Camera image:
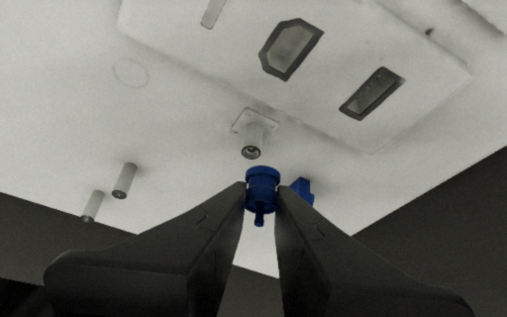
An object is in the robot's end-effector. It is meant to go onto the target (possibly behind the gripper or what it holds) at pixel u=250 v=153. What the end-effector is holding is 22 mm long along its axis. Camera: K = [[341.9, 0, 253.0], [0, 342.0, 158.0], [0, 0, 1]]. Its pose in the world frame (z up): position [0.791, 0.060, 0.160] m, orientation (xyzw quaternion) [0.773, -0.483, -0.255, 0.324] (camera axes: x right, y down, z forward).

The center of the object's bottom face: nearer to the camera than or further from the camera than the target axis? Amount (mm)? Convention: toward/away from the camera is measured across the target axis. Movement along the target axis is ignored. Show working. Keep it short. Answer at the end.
Leading end at (263,173), target at (250,153)
Gap along the axis ≈ 10.1 mm
Pushed straight on, it lands at (264,155)
Its miss has a component of 0.8 px further from the camera
Scale that way ≈ 1.56 px/mm
Offset = 0.8 / 1.56 = 0.5 mm
=> 0.5 mm further
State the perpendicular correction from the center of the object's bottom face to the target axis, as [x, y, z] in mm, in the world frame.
[-1.6, 5.8, 0.0]
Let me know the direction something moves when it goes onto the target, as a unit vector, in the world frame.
[0.00, 0.00, -1.00]
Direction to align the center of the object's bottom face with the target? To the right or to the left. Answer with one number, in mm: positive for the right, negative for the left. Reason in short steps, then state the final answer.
Leading end at (263,173), target at (250,153)
Gap along the axis ≈ 10.1 mm
Pushed straight on, it lands at (264,155)
Its miss has a component of 13.9 px to the right
Scale that way ≈ 2.33 px/mm
Offset = 13.9 / 2.33 = 6.0 mm
=> -6.0
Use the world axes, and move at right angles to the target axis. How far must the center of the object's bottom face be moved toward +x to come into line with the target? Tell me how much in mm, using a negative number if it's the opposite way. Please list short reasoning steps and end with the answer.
Move to the right ≈ -6.0 mm, along [0.35, -0.94, 0.00]
Move further from the camera ≈ -0.5 mm, along [-0.94, -0.35, 0.00]
x: -6.0 × 0.35 + -0.5 × -0.94 = -1.6 mm
=> -1.6
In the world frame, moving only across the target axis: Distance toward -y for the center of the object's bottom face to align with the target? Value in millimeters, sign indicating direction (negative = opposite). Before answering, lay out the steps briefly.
Move to the right ≈ -6.0 mm, along [0.35, -0.94, 0.00]
Move further from the camera ≈ -0.5 mm, along [-0.94, -0.35, 0.00]
y: -6.0 × -0.94 + -0.5 × -0.35 = 5.8 mm
=> -5.8
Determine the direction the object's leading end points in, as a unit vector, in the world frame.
[0.16, 0.06, -0.99]
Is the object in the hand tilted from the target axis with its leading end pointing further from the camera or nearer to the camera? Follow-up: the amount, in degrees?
10° nearer
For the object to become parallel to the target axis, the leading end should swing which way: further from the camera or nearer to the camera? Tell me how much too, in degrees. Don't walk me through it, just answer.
10° further
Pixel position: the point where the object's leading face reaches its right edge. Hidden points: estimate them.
(280,175)
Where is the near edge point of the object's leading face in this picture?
(264,164)
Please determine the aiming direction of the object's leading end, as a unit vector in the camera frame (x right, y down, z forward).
[0.09, -0.85, 0.52]
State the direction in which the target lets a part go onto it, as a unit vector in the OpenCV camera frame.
[0.08, -0.75, 0.66]
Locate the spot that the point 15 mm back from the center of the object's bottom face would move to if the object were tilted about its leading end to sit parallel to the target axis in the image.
(260,204)
